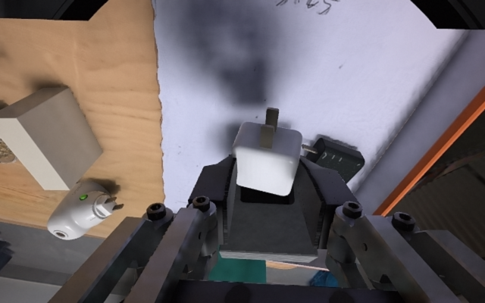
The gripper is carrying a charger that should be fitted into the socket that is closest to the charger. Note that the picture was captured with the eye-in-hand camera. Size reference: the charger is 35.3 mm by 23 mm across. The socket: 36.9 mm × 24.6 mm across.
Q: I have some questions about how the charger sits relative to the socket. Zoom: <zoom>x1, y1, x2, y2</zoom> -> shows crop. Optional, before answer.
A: <zoom>180, 90, 340, 250</zoom>
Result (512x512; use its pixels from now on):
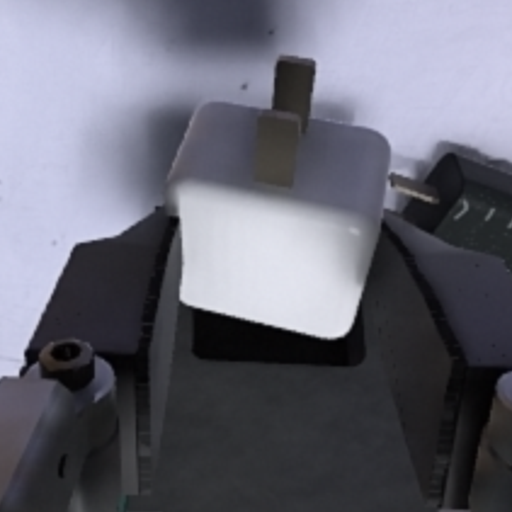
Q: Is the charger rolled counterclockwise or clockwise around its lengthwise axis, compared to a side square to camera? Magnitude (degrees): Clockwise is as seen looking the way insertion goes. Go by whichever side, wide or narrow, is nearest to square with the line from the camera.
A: clockwise, 8°
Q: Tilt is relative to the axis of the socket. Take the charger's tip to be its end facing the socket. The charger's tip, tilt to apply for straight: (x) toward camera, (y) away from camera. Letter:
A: y
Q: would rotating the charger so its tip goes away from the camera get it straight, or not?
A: yes
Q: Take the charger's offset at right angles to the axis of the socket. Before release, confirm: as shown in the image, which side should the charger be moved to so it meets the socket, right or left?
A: Right
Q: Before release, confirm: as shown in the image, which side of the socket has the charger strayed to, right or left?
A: Left
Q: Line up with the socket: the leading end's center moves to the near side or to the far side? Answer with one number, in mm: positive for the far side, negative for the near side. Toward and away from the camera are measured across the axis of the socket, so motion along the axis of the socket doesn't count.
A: -0.1
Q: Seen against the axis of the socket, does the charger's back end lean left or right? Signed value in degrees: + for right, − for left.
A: -2
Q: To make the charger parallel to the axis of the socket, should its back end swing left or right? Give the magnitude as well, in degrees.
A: right, 2°
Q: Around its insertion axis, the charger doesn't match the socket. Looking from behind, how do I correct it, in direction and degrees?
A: Counter-clockwise by 13°
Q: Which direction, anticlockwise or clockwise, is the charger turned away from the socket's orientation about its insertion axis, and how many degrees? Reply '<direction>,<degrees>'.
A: clockwise,13
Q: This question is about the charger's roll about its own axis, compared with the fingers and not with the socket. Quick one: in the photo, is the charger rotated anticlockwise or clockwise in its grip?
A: It's rotated clockwise in its grip.
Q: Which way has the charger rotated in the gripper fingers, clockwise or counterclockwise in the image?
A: Clockwise
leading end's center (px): [268, 279]
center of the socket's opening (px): [277, 309]
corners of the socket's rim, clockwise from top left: [195, 255], [358, 263], [367, 367], [188, 359]
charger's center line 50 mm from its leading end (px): [287, 98]
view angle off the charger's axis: 33°
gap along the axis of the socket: 12.4 mm
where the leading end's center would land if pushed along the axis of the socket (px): [263, 306]
